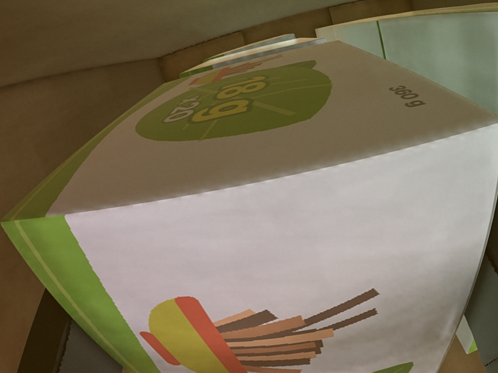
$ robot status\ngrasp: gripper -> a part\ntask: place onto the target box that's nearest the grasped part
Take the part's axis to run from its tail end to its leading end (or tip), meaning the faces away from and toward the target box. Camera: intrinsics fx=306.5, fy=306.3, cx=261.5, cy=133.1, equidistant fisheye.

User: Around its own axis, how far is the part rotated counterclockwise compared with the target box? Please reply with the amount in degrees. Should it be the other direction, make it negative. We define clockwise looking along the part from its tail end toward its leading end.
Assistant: 0.3
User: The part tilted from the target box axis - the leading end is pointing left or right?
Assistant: right
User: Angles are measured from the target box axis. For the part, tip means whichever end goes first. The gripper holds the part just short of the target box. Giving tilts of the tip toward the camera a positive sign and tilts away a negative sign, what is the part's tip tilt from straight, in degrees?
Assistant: +4.1°
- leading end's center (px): [286, 207]
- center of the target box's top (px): [283, 186]
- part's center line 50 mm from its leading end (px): [293, 290]
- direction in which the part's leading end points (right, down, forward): [0.02, -0.38, 0.93]
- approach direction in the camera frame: [0.00, -0.30, 0.95]
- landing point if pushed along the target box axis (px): [283, 187]
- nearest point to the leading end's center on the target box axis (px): [286, 206]
